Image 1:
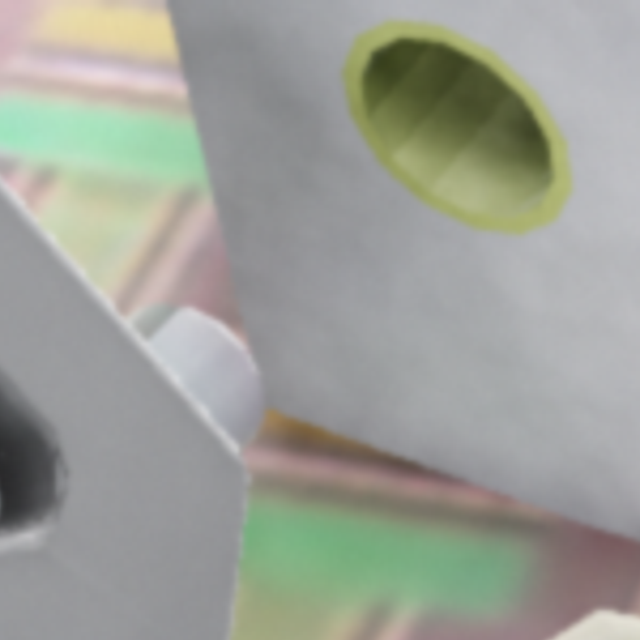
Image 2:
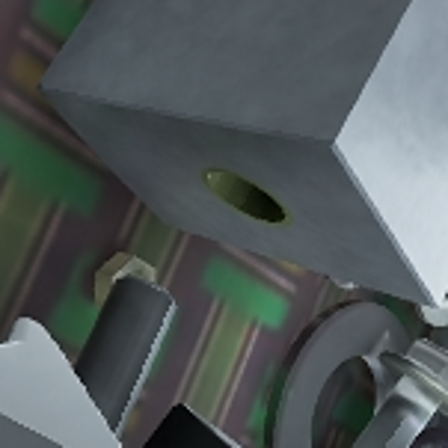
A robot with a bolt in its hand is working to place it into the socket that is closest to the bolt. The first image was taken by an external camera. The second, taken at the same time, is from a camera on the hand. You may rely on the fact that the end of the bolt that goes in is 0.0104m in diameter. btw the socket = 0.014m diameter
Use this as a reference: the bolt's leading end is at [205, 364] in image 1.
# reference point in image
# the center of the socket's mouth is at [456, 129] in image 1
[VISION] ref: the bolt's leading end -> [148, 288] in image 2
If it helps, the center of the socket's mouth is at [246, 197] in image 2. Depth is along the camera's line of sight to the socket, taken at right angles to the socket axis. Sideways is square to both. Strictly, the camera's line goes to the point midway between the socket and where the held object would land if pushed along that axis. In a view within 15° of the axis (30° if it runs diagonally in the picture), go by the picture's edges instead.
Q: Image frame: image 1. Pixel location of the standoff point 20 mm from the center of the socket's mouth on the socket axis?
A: [281, 339]
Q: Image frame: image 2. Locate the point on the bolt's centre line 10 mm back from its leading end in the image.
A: [121, 347]
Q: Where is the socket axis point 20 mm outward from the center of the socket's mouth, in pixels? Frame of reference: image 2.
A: [185, 304]
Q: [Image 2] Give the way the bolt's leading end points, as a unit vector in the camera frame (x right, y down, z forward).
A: [0.42, -0.82, 0.39]
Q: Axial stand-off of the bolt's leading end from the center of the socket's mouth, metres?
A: 0.0212 m
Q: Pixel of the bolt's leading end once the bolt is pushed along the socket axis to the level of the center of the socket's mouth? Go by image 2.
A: [214, 174]
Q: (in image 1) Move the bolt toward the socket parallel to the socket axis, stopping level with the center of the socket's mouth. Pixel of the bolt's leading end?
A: [389, 146]
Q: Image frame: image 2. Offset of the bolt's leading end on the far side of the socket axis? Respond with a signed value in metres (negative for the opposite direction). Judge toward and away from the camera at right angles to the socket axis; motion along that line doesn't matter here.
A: -0.0020
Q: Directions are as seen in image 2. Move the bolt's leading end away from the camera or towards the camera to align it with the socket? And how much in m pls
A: 0.0020 m away
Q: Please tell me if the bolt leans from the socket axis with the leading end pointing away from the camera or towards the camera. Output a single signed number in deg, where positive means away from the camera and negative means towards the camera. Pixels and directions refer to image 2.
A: 4
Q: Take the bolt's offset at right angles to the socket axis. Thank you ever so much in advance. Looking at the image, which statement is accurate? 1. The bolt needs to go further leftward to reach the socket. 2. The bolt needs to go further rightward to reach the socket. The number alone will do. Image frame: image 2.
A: 2
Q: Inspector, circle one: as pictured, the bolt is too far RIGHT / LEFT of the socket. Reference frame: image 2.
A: Left
